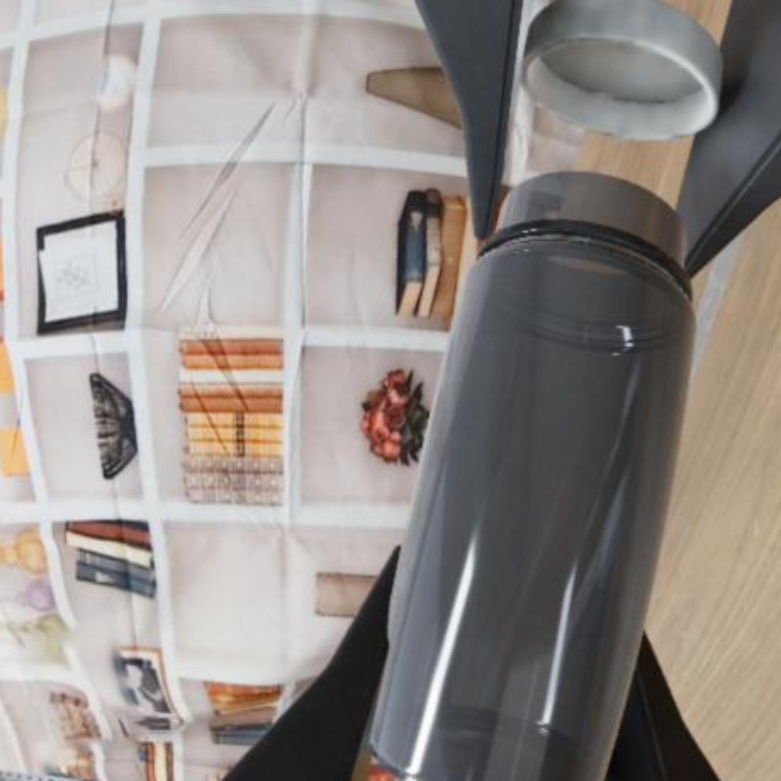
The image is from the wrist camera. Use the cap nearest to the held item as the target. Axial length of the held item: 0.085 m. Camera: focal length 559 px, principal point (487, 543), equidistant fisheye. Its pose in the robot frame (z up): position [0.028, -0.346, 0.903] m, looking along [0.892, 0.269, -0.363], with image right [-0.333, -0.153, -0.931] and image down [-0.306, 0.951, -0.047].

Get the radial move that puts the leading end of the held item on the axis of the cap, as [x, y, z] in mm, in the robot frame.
[1.5, 0.0, -0.8]

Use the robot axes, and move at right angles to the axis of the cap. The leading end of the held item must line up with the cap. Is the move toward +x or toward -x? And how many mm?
1.5 mm +x

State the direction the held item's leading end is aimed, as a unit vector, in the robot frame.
[0.22, -0.96, -0.14]

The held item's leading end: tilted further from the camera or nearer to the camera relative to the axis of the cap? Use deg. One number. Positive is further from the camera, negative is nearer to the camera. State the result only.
14

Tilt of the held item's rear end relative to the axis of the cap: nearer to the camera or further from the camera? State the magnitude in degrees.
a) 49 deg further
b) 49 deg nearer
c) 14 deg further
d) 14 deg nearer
d

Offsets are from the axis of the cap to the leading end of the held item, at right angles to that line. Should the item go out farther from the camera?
Yes

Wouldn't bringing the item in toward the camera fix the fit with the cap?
No

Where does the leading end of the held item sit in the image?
(593, 228)

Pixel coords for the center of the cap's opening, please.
(617, 94)

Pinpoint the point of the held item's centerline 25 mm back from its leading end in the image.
(567, 366)

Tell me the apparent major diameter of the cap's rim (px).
184

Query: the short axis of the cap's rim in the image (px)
89

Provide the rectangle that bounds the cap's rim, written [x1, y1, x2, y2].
[527, 41, 707, 137]

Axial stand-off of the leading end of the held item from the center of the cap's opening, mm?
28.5 mm

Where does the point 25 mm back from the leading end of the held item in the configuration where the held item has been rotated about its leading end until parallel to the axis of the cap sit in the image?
(565, 373)

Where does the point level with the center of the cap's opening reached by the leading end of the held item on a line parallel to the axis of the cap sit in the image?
(618, 90)
